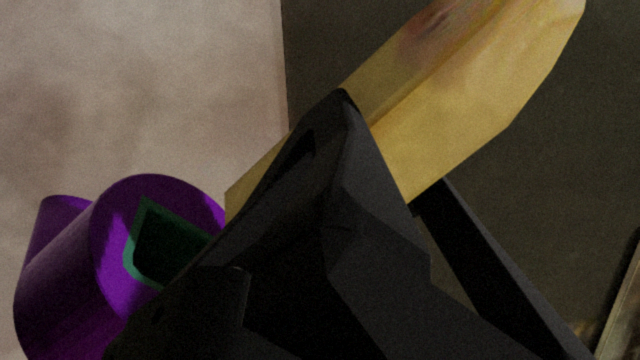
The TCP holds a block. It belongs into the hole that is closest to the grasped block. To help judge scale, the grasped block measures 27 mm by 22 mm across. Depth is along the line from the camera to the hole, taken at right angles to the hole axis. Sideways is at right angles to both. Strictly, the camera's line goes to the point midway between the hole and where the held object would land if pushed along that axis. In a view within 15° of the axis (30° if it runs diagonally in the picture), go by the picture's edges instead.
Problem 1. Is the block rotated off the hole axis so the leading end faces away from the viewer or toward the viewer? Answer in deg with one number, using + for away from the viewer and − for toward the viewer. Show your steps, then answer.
If it were straight, the block would be seen about 49° from end-on
It's seen about 55° from end-on
Its tail end leans 55 - 49 = 6° away from the viewer, so its leading end points toward the viewer
Answer: -6
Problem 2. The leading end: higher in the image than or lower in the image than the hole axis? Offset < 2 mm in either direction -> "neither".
lower
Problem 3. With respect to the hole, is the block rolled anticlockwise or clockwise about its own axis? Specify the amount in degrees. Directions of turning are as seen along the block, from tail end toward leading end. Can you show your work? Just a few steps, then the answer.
Across its leading end, its midline runs from [222, 224] to [298, 261]
Matched to the hole, that would run from [222, 220] to [299, 265]
So it's rolled about 7° anticlockwise
Answer: anticlockwise, 7°
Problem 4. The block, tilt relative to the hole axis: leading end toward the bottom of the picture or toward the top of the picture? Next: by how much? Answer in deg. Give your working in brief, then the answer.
Leading end at [262, 243]
50 mm back along its center line: [392, 133]
If it were straight, that would be at [396, 152]
The difference has a component of 16.9 px toward the top of the picture
At about 4.19 px/mm, that's 16.9 / 4.19 = 4.0 mm
Its tail end leans asin(4.0 / 50) = 5° that way, so its leading end points toward the bottom of the picture
Answer: down, 5°
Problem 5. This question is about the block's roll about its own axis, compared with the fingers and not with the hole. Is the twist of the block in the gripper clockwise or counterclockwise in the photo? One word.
counterclockwise
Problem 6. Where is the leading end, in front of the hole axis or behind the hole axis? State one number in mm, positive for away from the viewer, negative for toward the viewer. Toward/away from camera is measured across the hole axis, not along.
3.7
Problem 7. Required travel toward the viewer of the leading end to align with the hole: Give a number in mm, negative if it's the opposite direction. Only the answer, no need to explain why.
3.7
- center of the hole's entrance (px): [179, 257]
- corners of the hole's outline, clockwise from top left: [148, 204], [224, 248], [211, 311], [128, 267]
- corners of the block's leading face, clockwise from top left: [222, 194], [295, 232], [302, 292], [223, 256]
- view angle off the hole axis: 43°
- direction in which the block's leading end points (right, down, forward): [-0.67, 0.58, 0.47]
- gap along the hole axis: 25.7 mm
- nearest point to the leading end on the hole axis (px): [233, 217]
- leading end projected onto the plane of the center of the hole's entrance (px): [207, 280]
